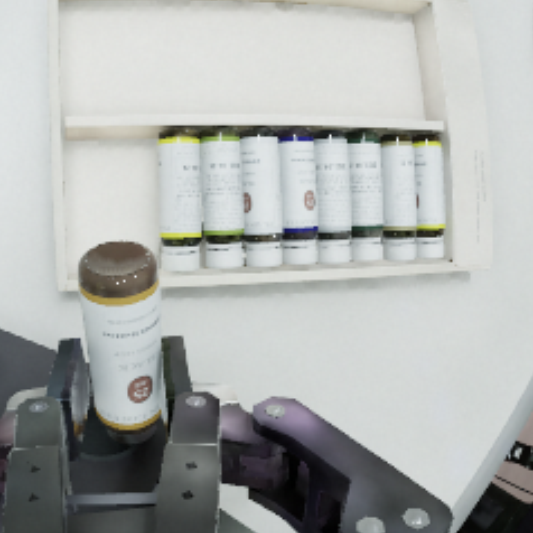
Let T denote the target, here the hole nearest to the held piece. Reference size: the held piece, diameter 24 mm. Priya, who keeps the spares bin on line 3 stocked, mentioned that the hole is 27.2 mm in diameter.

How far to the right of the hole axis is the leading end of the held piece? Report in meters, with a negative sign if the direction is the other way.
0.0108
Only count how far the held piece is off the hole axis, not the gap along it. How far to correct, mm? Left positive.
10.8 mm
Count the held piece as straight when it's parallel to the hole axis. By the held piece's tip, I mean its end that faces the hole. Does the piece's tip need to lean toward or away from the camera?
It needs to lean toward the camera.
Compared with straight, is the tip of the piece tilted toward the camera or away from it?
The tip is tilted 8° away from the camera.
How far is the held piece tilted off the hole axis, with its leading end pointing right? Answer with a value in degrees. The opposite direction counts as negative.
5
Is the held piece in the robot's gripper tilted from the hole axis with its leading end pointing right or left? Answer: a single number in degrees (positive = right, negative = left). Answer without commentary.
5
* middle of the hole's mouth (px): [101, 430]
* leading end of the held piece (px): [131, 425]
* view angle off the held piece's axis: 42°
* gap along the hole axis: 0.0022 m
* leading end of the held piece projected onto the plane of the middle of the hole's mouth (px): [131, 429]
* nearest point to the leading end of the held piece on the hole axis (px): [101, 426]
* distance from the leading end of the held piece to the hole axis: 0.0108 m
